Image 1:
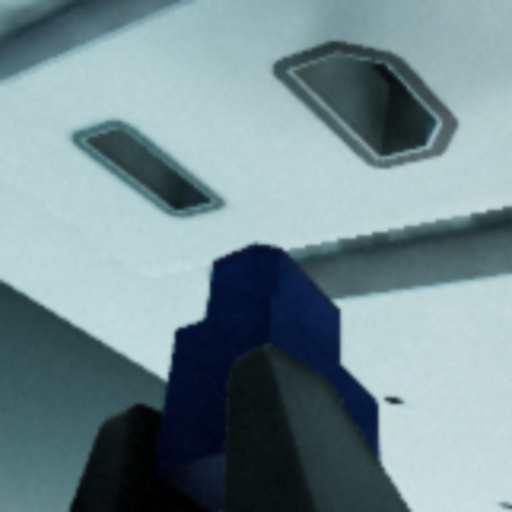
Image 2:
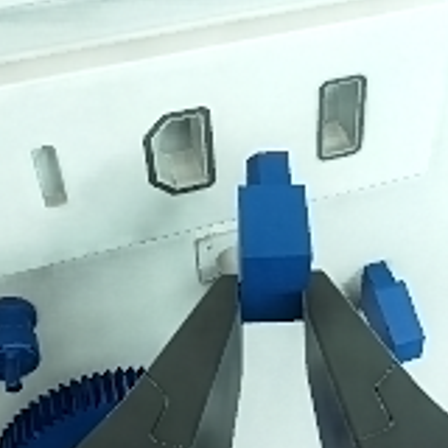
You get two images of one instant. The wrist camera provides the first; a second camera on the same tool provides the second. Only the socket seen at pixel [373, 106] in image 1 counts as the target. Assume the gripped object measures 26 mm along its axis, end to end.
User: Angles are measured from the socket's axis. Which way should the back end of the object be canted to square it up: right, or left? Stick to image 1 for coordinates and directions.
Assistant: It should be canted left.
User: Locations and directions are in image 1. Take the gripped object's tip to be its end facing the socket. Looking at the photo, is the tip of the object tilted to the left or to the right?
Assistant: To the left.
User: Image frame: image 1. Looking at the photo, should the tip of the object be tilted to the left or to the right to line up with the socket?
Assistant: To the right.
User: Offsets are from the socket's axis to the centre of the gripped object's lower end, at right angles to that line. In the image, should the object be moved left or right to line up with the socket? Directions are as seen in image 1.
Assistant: Right
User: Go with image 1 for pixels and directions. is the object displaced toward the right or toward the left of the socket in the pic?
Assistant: toward the left
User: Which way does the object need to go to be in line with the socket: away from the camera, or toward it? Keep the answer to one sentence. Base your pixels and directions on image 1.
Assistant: It needs to go toward the camera.
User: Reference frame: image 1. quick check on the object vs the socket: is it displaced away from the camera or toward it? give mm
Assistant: away from the camera, 13 mm
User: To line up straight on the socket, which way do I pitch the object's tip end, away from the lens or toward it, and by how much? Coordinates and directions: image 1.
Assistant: Toward the lens, 14°
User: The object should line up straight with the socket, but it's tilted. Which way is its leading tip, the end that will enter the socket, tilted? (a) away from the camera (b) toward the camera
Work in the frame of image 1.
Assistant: a
